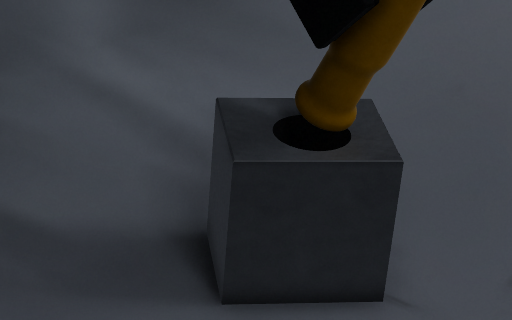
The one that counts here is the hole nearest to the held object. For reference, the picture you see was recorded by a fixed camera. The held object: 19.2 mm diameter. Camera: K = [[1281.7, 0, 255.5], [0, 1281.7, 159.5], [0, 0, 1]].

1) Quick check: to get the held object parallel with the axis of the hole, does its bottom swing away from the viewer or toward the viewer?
toward
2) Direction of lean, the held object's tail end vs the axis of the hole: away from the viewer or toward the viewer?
toward
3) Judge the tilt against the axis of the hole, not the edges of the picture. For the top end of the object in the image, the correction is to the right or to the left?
left
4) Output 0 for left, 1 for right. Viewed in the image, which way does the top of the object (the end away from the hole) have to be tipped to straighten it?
0
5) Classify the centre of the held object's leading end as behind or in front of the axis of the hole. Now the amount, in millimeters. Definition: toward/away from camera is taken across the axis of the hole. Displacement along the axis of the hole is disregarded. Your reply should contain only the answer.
behind, 6.2 mm
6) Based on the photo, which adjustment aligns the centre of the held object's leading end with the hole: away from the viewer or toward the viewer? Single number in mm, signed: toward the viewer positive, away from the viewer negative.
6.2
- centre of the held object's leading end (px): (322, 110)
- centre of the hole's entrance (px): (311, 132)
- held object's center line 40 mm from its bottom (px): (381, 10)
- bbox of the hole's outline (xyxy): [272, 114, 351, 151]
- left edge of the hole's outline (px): (272, 128)
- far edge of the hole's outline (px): (313, 115)
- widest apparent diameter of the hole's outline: 79 px
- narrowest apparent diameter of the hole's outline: 35 px
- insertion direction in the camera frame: [-0.08, 0.88, 0.47]
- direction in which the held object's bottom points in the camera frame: [-0.37, 0.66, 0.65]
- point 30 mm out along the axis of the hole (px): (322, 38)
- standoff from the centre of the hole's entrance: 4.7 mm
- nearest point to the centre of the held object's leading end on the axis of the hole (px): (313, 118)
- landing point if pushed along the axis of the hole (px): (321, 124)
